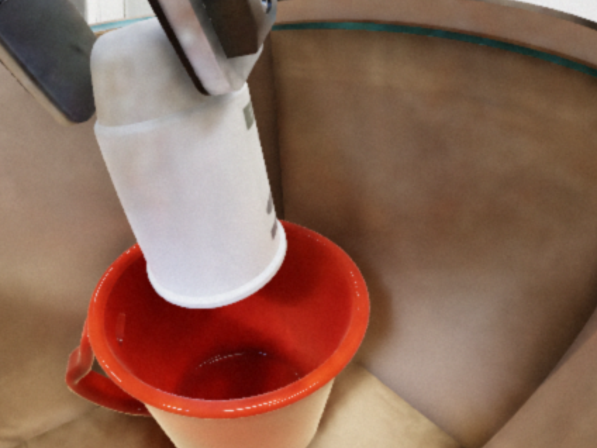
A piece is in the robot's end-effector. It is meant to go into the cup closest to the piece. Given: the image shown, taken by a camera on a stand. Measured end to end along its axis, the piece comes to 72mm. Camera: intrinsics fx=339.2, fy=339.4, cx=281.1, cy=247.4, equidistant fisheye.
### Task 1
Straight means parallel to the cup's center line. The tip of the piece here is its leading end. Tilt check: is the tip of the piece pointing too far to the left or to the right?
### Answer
right
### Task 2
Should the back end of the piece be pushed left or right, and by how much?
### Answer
Right, 9°
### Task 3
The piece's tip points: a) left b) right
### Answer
b
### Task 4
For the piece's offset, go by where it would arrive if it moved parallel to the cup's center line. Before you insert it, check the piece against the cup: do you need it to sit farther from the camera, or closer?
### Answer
Closer
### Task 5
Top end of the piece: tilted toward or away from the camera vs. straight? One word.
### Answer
toward
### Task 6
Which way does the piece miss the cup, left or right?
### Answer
left
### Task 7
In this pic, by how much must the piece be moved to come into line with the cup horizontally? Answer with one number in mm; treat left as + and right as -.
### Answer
-1 mm
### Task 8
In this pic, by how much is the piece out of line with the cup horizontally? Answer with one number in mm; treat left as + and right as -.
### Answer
+1 mm
